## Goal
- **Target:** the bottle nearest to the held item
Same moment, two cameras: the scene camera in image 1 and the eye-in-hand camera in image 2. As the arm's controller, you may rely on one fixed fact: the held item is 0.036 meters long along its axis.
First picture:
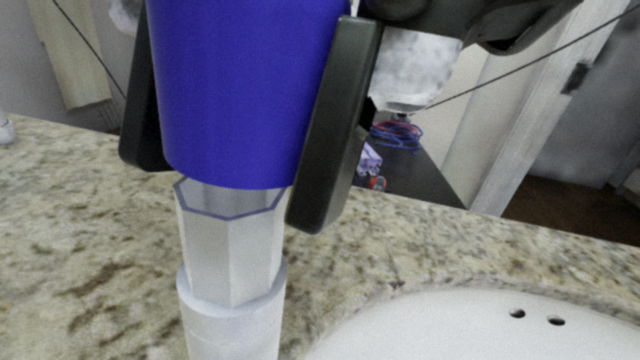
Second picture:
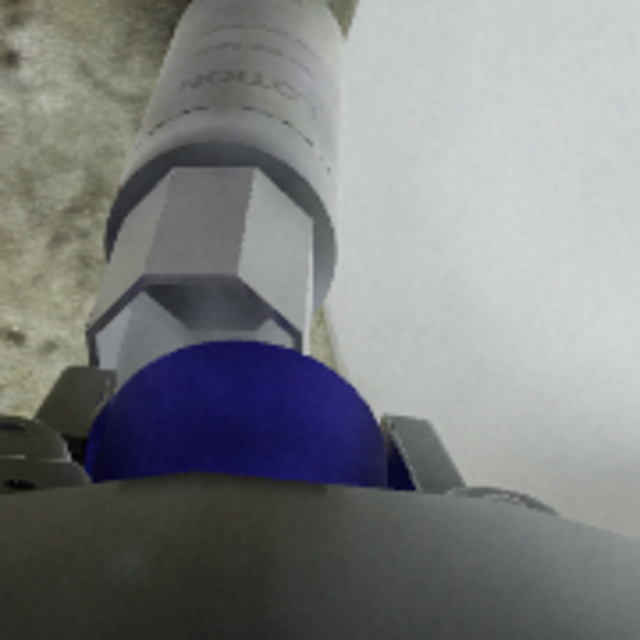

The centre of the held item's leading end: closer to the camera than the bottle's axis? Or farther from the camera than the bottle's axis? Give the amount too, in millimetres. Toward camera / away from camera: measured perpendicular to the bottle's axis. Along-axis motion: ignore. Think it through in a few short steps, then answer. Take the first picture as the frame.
The first picture: leading end at (250, 148), bottle at (232, 185)
The second picture: leading end at (240, 467), bottle at (195, 373)
Let g be the gap along the axis, d the offset away from the first picture's camera, and s the offset to the right in the first picture
s ≈ 4.4 mm
In the first picture it looks 8.8 mm out along the axis: 0.84 g + 0.54 d - 0.02 s = 8.8
In the second picture it looks 10.3 mm out along the axis: 0.54 g - 0.67 d - 0.51 s = 10.3
Solving: g = 14.9 mm, d = -6.7 mm
Answer: Closer, 6.7 mm
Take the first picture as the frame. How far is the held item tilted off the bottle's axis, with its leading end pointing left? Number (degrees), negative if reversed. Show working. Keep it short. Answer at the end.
Leading end at (250, 148)
20 mm back along its center line: (254, 56)
If it were straight, that would be at (253, 56)
The difference has a component of 1.1 px right
At about 5.17 px/mm, that's 1.1 / 5.17 = 0.2 mm
Its rear end leans asin(0.2 / 20) = 1° that way, so its leading end points left
Answer: 1
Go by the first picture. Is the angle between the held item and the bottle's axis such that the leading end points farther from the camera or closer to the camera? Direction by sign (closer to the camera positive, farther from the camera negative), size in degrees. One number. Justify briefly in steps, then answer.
If it were straight, the held item would be seen about 65° from end-on
It's seen about 65° from end-on
Its rear end leans 65 - 65 = 0°
Answer: 0
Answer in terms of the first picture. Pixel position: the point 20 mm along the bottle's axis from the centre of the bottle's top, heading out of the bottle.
(231, 115)
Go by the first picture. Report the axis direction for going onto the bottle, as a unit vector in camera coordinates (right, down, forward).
[-0.15, 0.85, 0.50]
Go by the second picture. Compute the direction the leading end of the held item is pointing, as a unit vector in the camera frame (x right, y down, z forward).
[0.08, -0.63, 0.77]
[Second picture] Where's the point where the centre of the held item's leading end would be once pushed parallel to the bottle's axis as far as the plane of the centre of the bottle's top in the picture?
(248, 401)
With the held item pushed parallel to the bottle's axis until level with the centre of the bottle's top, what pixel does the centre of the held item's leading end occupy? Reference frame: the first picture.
(249, 199)
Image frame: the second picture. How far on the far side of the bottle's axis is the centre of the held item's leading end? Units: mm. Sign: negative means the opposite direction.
3.0
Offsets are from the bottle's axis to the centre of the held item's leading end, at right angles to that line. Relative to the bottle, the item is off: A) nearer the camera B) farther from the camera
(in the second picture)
B
